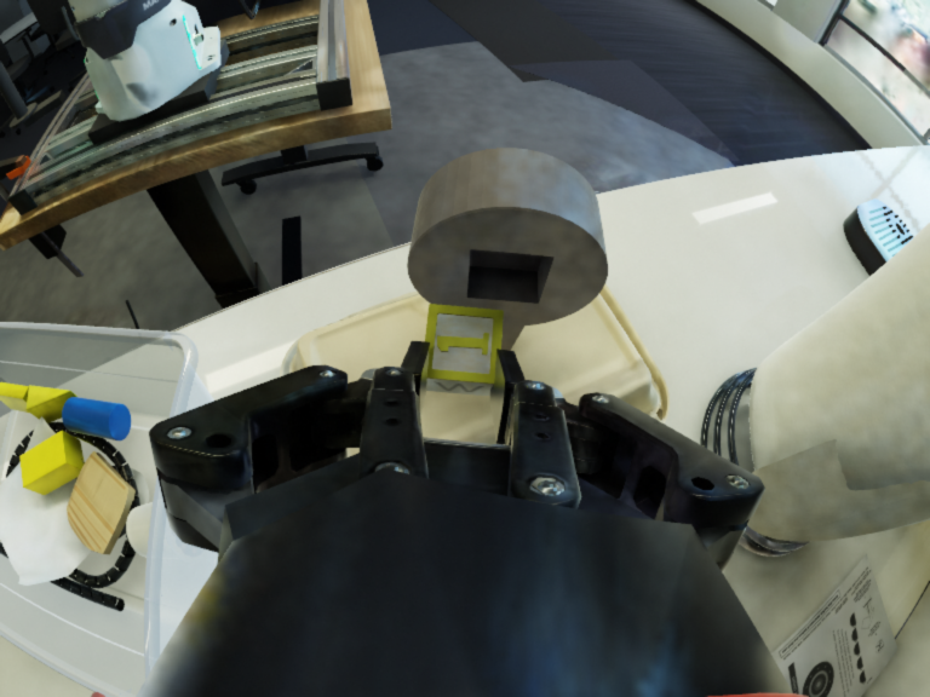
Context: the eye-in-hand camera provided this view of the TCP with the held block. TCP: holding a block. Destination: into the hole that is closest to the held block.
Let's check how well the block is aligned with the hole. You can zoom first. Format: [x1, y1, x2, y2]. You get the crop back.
[350, 190, 640, 480]
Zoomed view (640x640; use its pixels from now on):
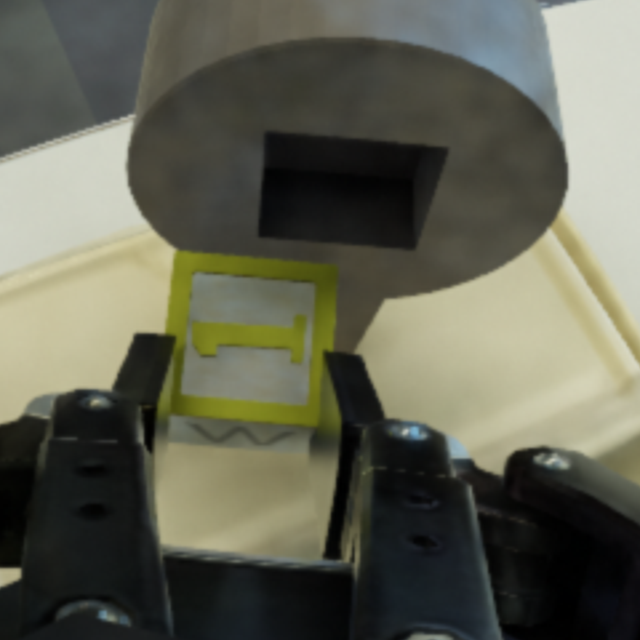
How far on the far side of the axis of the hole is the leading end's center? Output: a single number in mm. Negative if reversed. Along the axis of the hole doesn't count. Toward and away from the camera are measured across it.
14.6
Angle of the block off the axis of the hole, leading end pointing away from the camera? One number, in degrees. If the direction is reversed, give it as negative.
-11
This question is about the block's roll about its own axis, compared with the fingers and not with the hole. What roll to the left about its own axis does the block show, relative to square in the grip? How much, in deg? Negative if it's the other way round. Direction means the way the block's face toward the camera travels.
2
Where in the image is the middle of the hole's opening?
(347, 195)
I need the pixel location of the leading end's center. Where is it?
(253, 285)
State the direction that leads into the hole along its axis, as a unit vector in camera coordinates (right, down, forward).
[0.07, -0.90, 0.44]
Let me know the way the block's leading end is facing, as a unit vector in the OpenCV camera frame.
[0.08, -0.96, 0.26]
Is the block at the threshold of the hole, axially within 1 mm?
no
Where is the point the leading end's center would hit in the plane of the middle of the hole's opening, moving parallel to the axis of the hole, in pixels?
(257, 233)
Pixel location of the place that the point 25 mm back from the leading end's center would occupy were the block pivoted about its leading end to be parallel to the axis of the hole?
(243, 407)
